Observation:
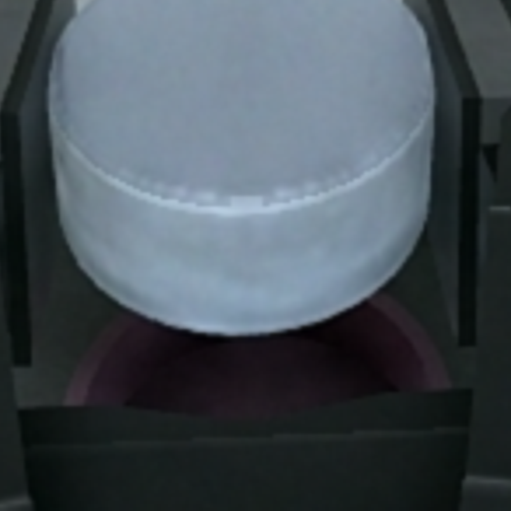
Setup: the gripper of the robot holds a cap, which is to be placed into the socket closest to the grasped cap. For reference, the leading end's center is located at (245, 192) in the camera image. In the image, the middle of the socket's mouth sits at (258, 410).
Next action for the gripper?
Move the cap 3 mm to the near side. Then push it straight in.
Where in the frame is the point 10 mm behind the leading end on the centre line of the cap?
(243, 112)
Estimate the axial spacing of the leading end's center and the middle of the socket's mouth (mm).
27
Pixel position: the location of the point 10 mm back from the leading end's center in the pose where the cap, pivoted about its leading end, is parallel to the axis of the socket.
(240, 111)
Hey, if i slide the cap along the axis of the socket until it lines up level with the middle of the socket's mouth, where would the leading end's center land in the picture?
(257, 389)
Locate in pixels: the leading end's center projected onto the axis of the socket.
(246, 212)
